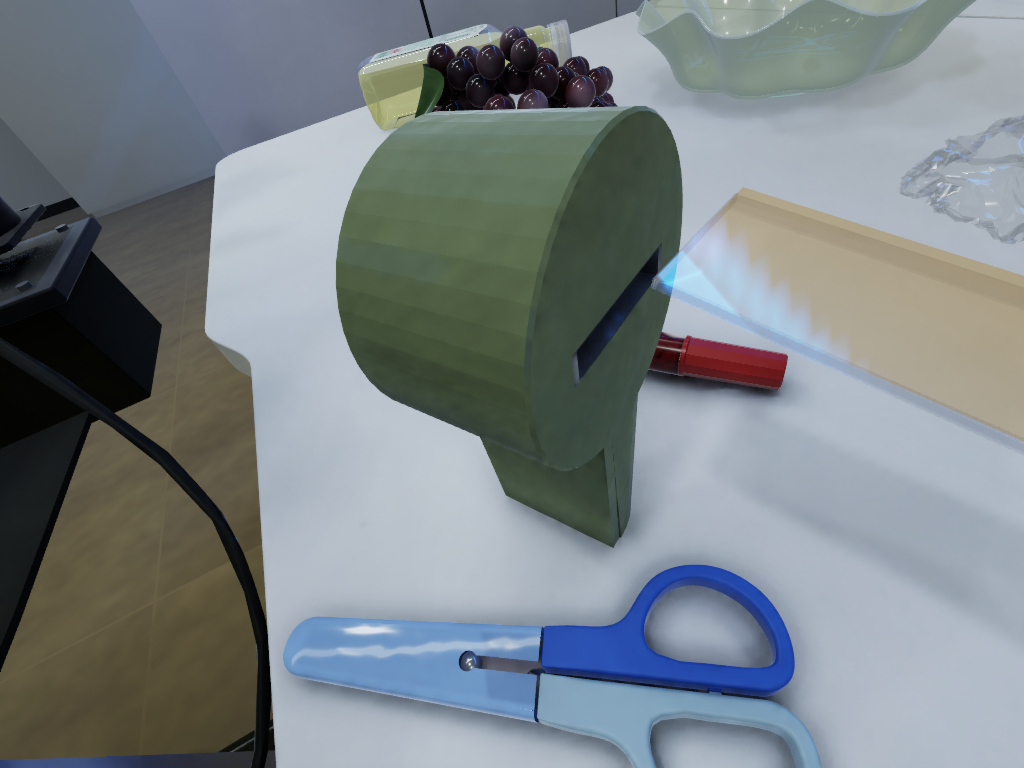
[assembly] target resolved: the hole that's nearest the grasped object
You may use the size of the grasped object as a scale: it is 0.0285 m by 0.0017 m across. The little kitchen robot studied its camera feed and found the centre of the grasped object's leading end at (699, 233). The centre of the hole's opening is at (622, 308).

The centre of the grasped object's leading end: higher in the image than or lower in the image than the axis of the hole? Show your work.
Leading end at (699, 233), hole at (622, 308)
Gap along the axis ≈ 9.3 mm
Pushed straight in, it lands at (641, 226)
Its miss has a component of 83.3 px up in the image
Scale that way ≈ 6.2 px/mm
Offset = 83.3 / 6.2 = 13.4 mm
Answer: Higher

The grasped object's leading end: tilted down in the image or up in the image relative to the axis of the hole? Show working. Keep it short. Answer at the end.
Leading end at (699, 233)
30 mm back along its center line: (920, 316)
If it were straight, that would be at (951, 261)
The difference has a component of 60.9 px down in the image
At about 8.75 px/mm, that's 60.9 / 8.75 = 7.0 mm
Its tail end leans asin(7.0 / 30) = 13° that way, so its leading end points up in the image
Answer: Up

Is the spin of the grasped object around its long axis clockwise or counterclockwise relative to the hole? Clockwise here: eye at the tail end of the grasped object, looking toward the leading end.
Counterclockwise
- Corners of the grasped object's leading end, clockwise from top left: (741, 186), (737, 196), (650, 287), (652, 278)
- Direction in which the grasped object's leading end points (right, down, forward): [-0.76, -0.49, 0.43]
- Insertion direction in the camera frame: [-0.82, -0.28, 0.50]
